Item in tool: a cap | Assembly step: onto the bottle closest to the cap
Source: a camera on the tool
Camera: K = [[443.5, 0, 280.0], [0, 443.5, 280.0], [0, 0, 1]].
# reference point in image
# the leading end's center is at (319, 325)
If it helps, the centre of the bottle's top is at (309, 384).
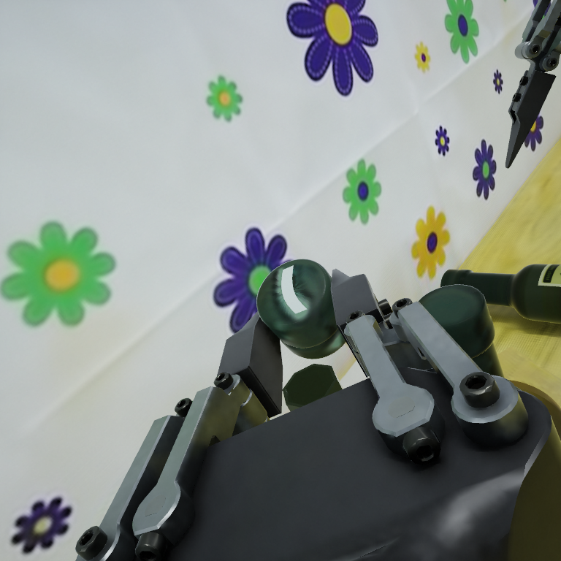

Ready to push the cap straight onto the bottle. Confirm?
No. Swing the cap's rear end 8 degrees right and 22 degrees farther from the camera, pivoting on its leading end. Shift the cap 16 mm left and 1 mm closer to the camera. Then slide it straight on.
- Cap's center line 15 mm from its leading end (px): (305, 308)
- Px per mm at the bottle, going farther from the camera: 1.5
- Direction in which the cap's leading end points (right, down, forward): [0.44, 0.53, 0.72]
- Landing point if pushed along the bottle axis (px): (340, 366)
